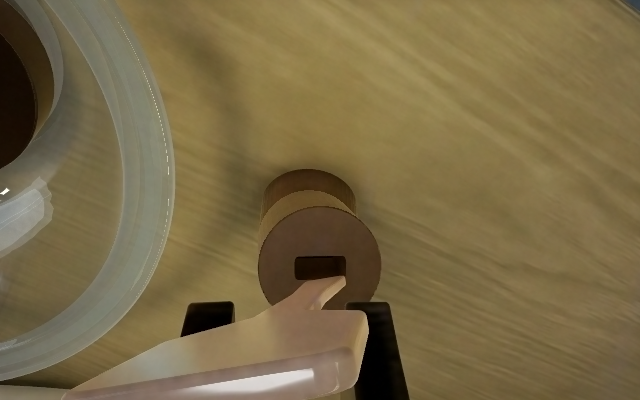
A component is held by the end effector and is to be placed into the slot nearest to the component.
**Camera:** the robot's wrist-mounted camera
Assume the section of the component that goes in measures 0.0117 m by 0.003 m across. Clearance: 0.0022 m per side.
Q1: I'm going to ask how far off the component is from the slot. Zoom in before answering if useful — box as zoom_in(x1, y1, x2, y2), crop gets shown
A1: zoom_in(260, 230, 370, 340)
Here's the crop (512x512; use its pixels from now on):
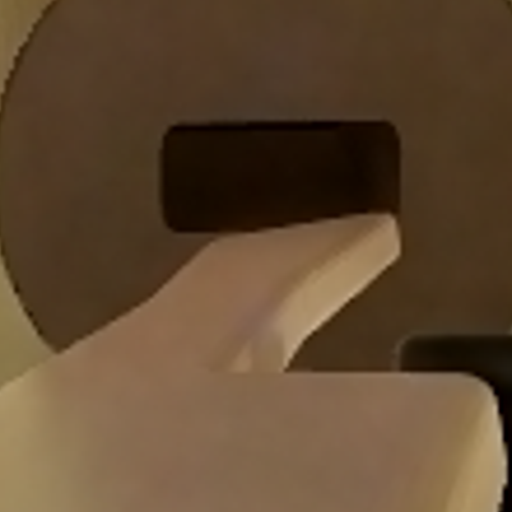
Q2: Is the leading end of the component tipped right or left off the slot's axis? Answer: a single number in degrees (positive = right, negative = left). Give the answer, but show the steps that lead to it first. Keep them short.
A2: Leading end at (306, 248)
50 mm back along its center line: (240, 307)
If it were straight, that would be at (414, 510)
The difference has a component of 171.5 px left
At about 21.72 px/mm, that's 171.5 / 21.72 = 7.9 mm
Its rear end leans asin(7.9 / 50) = 9° that way, so its leading end points right
Answer: 9
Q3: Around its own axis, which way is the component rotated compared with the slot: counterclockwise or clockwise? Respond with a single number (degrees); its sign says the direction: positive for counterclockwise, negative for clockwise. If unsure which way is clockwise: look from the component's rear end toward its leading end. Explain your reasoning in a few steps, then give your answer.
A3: Across its leading end, its midline runs from (302, 223) to (310, 272)
Matched to the slot, that would run from (306, 223) to (306, 272)
So it's rolled about 9° counterclockwise
Answer: 9
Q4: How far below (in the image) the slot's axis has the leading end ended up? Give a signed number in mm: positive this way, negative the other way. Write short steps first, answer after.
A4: Leading end at (306, 248), slot at (280, 176)
Gap along the axis ≈ 16.9 mm
Pushed straight in, it lands at (280, 186)
Its miss has a component of 10.5 px down in the image
Scale that way ≈ 14.68 px/mm
Offset = 10.5 / 14.68 = 0.7 mm
Answer: 0.7
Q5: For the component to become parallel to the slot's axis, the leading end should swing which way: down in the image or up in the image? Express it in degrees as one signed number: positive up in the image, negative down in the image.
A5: 11
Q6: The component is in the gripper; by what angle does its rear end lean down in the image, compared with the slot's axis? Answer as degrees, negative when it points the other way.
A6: -11
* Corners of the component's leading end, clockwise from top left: (216, 238), (388, 209), (396, 258), (224, 286)
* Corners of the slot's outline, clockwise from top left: (159, 124), (401, 120), (400, 228), (160, 233)
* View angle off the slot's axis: 14°
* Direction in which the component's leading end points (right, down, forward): [0.07, 0.07, 1.00]
